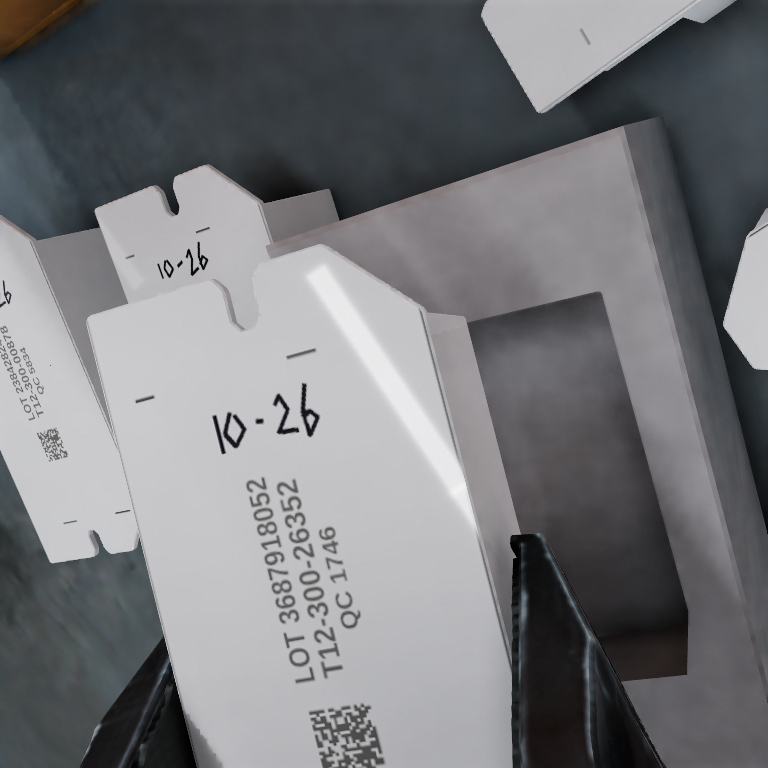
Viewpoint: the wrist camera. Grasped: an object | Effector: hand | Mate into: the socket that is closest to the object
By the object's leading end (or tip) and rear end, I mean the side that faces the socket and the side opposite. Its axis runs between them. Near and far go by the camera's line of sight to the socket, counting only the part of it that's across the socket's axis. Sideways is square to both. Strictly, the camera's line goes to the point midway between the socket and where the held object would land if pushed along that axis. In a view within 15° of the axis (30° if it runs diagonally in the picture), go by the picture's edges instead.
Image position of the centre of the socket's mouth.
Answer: (525, 513)
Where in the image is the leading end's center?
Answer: (385, 569)
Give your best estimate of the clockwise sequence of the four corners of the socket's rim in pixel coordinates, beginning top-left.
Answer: (355, 349), (600, 290), (709, 689), (467, 687)
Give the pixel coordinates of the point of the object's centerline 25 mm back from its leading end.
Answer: (326, 628)
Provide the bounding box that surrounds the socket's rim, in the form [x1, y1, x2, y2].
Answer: [355, 290, 709, 689]
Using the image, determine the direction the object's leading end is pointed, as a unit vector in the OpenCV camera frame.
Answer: [0.27, -0.05, 0.96]
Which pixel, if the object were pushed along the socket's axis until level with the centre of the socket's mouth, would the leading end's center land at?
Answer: (469, 479)
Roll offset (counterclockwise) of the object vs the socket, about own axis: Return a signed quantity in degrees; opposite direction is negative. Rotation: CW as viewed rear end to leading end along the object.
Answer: 1
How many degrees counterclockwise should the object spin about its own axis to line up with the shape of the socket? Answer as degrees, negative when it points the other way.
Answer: -1
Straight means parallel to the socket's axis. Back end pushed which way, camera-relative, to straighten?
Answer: Away from the camera.
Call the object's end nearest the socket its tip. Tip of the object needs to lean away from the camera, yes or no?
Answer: No
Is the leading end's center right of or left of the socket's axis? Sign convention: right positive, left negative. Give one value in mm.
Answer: -11
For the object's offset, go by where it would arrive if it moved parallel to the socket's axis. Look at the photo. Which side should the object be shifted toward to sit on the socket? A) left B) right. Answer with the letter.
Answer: B
